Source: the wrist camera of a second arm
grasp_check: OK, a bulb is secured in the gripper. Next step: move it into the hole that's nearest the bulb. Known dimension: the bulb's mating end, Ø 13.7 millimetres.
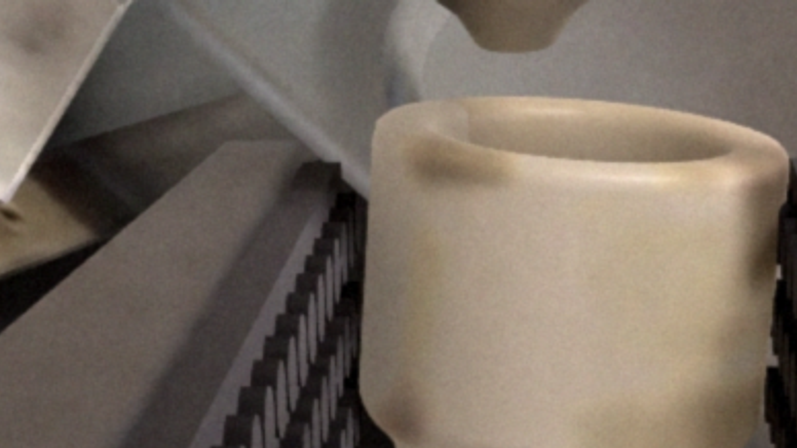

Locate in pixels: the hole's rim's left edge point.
(433, 118)
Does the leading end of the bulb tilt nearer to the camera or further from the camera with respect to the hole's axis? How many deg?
Further, 9 degrees
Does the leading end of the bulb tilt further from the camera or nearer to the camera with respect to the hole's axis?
Further
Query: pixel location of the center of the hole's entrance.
(581, 130)
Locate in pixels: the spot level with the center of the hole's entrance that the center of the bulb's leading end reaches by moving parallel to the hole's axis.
(508, 139)
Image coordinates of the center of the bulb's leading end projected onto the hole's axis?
(589, 38)
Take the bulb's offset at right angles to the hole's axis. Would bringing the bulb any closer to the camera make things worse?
Yes
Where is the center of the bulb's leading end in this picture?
(515, 44)
